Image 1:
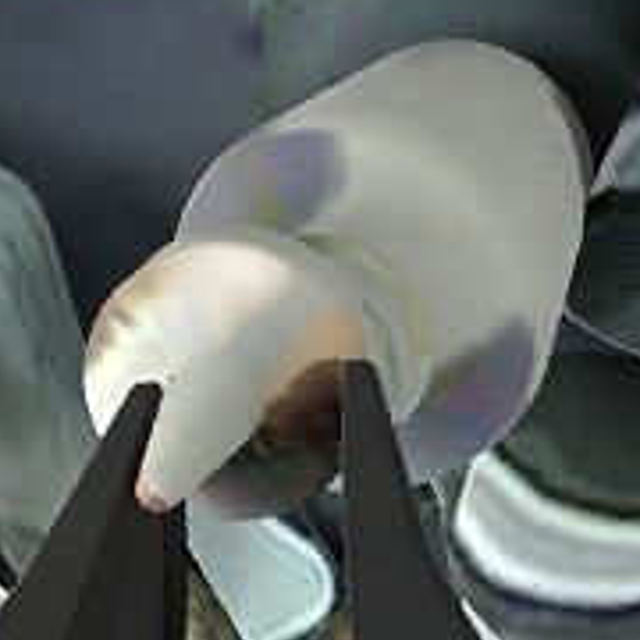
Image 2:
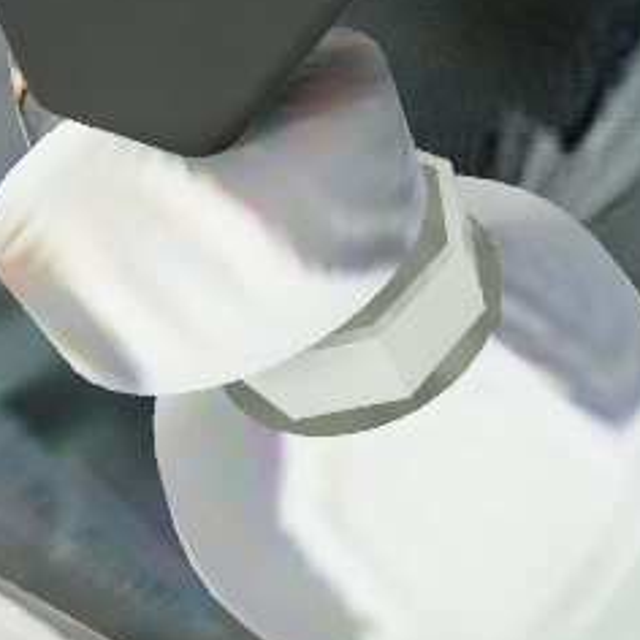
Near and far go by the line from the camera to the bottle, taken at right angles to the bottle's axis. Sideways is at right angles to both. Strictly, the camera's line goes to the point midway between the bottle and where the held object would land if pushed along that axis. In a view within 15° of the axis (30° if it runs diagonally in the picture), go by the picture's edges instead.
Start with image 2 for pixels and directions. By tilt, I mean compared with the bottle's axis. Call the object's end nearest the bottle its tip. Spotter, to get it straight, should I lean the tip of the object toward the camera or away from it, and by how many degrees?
Away from the camera, 7°
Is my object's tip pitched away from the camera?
No.
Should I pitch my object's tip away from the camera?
Yes.
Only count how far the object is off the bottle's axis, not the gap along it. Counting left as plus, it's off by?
7.1 mm
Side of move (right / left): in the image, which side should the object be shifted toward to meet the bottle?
Right
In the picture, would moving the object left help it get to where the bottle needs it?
No
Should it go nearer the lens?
No
